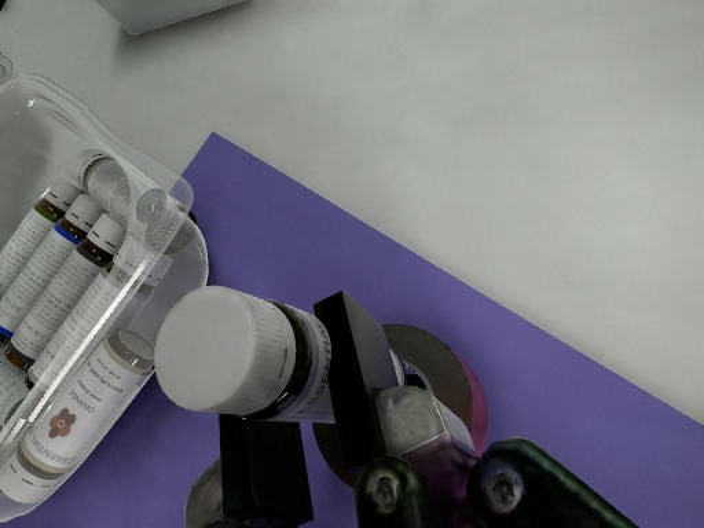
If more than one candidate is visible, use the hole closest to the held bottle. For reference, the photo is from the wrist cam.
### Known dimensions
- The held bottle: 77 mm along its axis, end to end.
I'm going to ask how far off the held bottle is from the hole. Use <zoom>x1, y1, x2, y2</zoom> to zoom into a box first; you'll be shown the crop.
<zoom>190, 198, 520, 528</zoom>
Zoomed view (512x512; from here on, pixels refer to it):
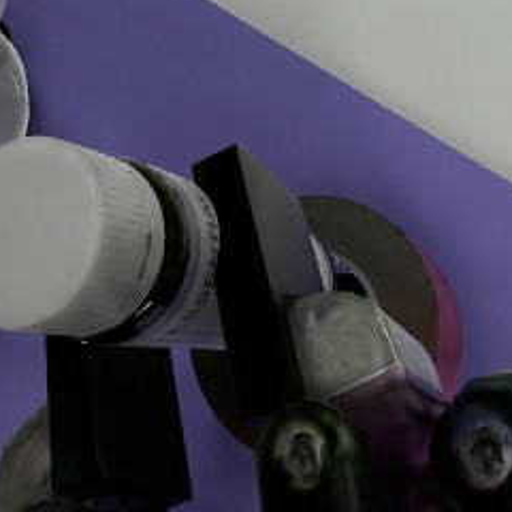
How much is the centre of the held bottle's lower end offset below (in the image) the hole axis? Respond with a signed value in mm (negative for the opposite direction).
-5.6
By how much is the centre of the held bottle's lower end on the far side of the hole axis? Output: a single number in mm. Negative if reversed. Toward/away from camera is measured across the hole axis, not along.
4.4
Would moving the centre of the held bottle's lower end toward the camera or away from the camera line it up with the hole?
Toward
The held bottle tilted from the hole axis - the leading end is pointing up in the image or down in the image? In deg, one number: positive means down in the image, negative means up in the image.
-3
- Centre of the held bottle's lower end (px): (280, 286)
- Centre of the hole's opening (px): (307, 325)
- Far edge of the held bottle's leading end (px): (227, 270)
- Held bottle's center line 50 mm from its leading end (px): (144, 256)
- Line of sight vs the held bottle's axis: 22 deg
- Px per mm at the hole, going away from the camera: 4.9
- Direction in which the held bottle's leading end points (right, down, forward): [0.40, 0.27, 0.88]
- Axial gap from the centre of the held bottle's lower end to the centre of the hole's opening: 8.3 mm
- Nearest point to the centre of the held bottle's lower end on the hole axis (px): (292, 321)
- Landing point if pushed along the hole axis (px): (295, 291)
